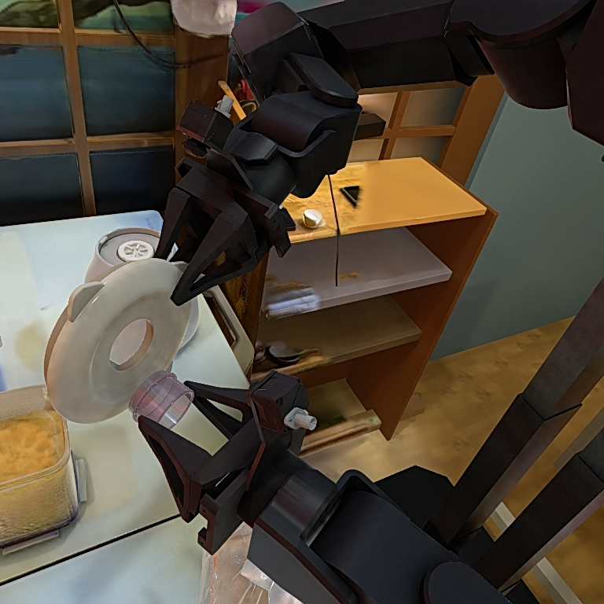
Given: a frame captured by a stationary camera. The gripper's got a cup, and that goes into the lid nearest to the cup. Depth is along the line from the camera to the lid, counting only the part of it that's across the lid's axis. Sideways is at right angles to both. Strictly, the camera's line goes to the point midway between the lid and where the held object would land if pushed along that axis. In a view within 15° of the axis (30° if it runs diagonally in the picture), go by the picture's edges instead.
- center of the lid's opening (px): (138, 348)
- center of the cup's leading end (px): (147, 391)
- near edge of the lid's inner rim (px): (108, 327)
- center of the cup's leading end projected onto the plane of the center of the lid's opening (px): (135, 383)
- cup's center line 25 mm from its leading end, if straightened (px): (171, 406)
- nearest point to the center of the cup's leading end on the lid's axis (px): (151, 356)

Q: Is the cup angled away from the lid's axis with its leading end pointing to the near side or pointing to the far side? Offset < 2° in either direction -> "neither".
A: near side

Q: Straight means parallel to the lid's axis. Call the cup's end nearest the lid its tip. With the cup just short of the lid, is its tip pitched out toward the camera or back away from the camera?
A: Out toward the camera

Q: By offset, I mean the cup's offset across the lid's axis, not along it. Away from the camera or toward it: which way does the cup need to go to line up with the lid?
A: toward

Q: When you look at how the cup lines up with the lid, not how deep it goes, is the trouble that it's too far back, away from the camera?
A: Yes

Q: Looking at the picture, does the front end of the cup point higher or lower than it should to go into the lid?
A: higher

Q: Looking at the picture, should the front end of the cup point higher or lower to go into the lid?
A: lower
